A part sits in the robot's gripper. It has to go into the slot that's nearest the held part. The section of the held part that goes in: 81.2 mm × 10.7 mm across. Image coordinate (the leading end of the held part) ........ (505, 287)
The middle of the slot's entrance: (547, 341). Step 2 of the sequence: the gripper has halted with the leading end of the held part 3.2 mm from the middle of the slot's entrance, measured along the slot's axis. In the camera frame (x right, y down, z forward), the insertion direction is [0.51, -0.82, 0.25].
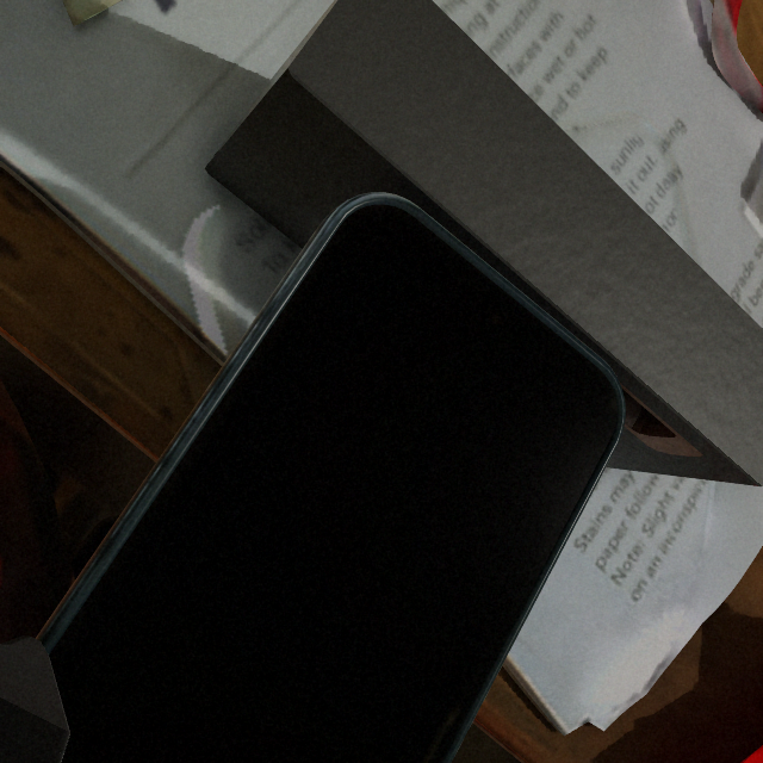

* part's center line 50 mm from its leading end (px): (387, 485)
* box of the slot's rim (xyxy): [415, 228, 670, 437]
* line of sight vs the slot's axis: 67°
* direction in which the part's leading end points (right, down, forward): [0.51, -0.82, 0.24]
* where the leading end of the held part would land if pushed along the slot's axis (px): (512, 276)
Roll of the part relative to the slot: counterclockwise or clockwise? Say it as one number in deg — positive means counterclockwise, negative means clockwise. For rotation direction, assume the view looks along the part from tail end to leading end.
3
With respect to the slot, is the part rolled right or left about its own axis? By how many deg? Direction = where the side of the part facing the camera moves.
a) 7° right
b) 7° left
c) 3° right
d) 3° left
d
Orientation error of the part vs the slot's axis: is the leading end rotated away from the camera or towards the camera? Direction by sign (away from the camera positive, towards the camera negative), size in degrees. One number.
0
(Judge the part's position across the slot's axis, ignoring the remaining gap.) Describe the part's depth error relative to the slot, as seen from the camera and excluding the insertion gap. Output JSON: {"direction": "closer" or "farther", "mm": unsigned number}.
{"direction": "closer", "mm": 23}
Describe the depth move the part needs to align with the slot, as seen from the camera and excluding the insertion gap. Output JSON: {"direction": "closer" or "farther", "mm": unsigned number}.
{"direction": "farther", "mm": 23}
